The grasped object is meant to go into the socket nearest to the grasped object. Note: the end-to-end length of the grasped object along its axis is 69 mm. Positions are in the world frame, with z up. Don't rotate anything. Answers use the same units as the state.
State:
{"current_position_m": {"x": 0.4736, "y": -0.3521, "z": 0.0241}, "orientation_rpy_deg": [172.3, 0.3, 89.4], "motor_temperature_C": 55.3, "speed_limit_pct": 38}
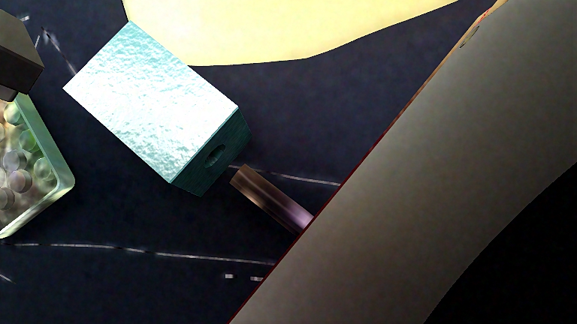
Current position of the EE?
{"x": 0.4736, "y": -0.3521, "z": 0.0241}
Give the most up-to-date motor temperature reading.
55.3 C
